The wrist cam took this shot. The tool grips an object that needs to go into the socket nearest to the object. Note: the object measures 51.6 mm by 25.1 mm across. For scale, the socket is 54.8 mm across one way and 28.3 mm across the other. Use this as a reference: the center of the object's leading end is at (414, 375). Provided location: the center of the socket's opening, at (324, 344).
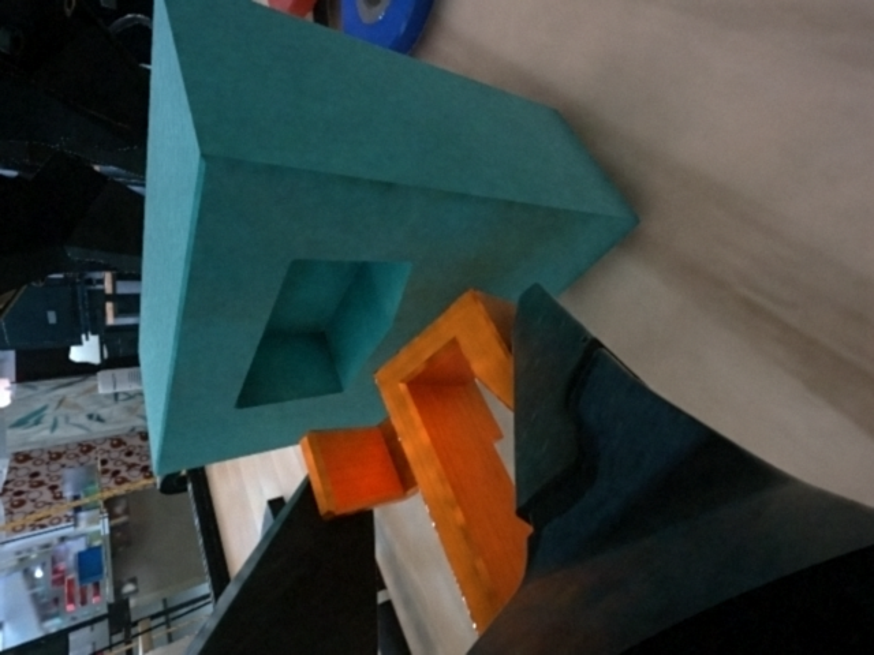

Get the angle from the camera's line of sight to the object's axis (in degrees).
68.1°
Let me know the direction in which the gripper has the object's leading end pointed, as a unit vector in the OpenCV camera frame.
[-0.40, -0.80, 0.44]
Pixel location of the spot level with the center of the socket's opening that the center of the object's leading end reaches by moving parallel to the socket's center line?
(392, 320)
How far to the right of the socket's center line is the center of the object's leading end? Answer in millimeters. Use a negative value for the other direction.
+15.3
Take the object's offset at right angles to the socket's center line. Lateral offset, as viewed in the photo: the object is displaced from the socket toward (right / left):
Right
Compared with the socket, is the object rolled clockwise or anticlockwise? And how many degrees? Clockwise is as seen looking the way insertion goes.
clockwise, 18.4°
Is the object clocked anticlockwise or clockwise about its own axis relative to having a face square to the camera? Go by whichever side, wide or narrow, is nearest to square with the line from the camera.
anticlockwise
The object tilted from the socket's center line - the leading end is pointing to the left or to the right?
left
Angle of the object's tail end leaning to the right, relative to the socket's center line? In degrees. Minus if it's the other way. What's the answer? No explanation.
+1.9
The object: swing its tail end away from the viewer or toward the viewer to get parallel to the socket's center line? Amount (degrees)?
away, 2.5°
